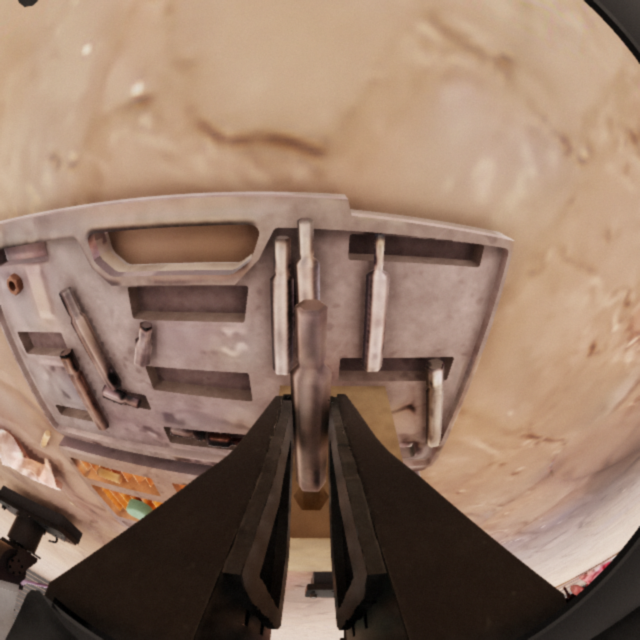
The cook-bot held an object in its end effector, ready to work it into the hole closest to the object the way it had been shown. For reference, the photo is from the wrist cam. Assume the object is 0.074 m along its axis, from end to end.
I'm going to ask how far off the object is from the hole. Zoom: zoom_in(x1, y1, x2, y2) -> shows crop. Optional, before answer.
zoom_in(230, 410, 390, 570)
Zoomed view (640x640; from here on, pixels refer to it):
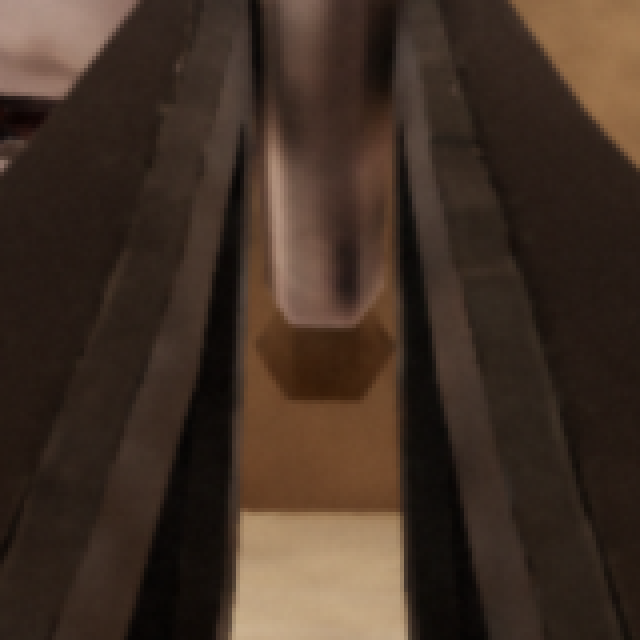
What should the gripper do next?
Shift the object 3.4 mm to the far side. Then guide it straight in.
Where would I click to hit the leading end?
[324, 287]
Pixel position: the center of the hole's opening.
[325, 346]
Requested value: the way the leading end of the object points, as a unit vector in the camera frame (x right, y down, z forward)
[-0.02, 0.88, 0.48]
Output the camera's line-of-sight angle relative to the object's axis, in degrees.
33°
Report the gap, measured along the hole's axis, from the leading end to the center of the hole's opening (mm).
18.5 mm
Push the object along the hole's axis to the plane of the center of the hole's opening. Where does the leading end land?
[323, 373]
